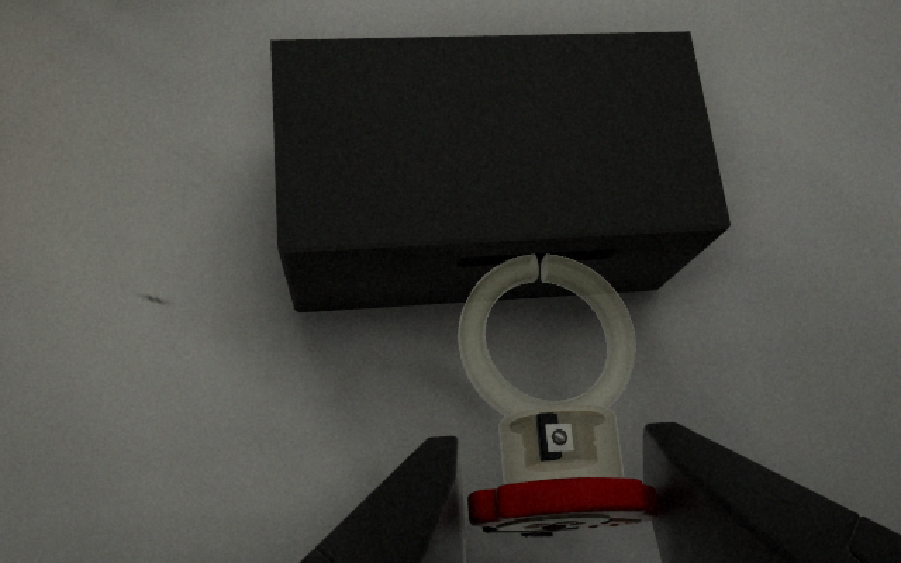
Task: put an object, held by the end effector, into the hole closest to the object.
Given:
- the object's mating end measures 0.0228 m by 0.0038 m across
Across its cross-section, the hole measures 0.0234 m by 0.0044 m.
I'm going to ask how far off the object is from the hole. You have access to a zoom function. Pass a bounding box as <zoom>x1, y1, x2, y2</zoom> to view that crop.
<zoom>240, 23, 780, 563</zoom>
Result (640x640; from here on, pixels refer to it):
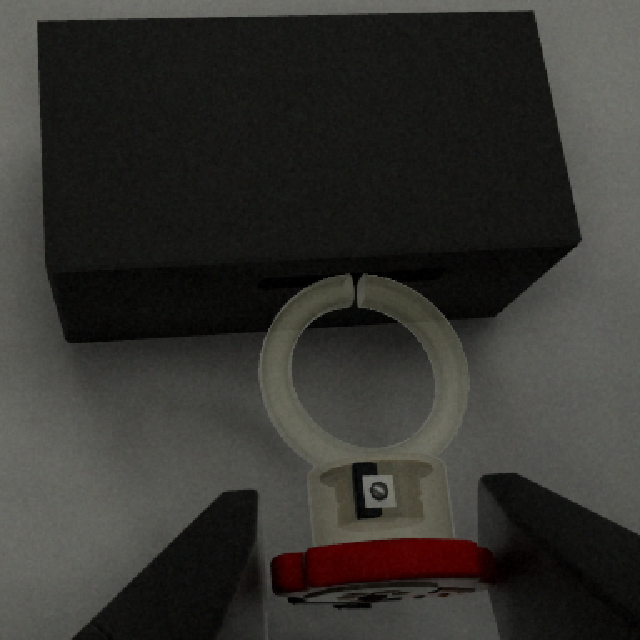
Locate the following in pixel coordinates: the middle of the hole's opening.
(353, 278)
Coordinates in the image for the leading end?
(353, 277)
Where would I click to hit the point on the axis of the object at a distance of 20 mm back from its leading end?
(373, 453)
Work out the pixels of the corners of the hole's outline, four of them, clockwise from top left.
(261, 278), (451, 267), (440, 279), (257, 290)
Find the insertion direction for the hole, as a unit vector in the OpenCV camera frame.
[-0.09, -0.95, 0.30]
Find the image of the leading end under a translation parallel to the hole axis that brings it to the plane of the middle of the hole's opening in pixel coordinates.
(350, 252)
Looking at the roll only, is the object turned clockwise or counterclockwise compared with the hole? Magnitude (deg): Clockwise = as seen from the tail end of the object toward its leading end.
3° clockwise
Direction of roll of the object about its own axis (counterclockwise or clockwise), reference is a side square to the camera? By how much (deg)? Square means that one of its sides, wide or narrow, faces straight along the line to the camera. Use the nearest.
17° clockwise
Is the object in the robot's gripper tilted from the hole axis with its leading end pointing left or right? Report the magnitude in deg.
1° right
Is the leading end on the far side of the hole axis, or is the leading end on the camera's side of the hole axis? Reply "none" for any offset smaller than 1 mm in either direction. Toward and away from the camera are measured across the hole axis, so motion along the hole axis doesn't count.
camera's side
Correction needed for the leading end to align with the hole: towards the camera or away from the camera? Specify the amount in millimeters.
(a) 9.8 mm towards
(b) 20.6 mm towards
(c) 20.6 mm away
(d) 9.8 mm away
d
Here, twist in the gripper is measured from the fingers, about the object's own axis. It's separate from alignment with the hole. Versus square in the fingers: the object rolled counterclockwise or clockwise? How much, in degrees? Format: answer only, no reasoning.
12° clockwise
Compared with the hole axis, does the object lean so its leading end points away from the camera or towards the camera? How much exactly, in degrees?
4° away
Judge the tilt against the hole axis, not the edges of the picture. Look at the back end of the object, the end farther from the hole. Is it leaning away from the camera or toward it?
Toward it
